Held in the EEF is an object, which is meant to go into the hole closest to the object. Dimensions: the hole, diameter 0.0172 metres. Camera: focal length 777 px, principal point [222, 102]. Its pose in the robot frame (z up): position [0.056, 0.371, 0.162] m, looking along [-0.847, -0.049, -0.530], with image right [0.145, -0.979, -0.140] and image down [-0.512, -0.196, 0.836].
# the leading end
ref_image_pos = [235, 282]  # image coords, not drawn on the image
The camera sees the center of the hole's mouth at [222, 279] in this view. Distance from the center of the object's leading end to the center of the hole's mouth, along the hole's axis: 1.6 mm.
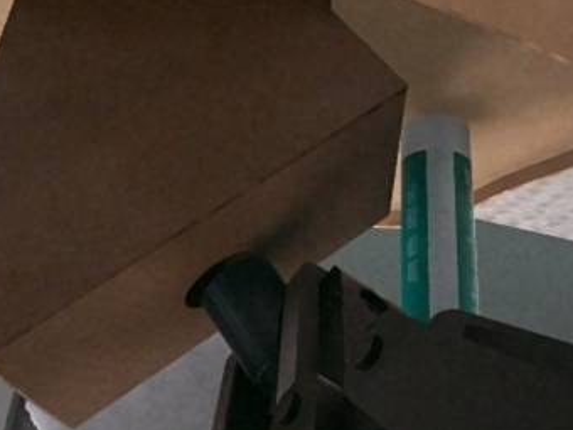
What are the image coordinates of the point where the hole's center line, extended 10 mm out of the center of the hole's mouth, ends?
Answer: [250, 320]

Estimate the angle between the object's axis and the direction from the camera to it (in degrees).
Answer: 64

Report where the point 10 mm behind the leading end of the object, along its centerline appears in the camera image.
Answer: [262, 322]

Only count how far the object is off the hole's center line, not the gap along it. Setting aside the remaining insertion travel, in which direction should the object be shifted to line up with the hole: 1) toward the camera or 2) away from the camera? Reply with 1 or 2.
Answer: 1

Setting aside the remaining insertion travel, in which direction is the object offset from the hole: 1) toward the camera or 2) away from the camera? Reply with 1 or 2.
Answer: 2

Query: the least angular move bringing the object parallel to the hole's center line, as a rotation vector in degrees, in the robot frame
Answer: [2, -4, -4]

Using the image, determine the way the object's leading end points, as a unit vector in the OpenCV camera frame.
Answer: [-0.51, -0.61, 0.60]

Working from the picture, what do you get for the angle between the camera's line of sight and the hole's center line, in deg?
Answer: 69

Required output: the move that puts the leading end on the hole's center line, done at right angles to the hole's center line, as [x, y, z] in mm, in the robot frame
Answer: [0.9, 1.8, 1.3]

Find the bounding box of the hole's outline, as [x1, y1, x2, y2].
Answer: [184, 250, 258, 308]

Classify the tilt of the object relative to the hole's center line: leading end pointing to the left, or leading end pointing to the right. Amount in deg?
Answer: 0°

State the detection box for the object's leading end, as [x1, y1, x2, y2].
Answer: [200, 254, 269, 310]

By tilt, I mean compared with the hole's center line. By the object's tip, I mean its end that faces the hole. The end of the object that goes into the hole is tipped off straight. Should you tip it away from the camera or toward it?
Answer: toward

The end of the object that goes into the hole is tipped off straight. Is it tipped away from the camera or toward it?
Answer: away

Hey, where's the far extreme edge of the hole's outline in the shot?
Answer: [230, 292]

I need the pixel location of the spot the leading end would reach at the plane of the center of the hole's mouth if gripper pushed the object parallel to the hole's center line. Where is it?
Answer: [231, 276]

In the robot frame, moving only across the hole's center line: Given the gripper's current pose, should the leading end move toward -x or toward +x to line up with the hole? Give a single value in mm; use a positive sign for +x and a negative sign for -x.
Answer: +0.9

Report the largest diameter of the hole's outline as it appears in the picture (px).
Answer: 88

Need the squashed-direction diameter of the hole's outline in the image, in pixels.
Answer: 32

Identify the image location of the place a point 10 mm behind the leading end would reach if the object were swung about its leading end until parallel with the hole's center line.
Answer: [264, 323]

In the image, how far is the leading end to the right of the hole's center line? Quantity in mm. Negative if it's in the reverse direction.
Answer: +1.8

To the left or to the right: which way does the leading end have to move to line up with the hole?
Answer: left
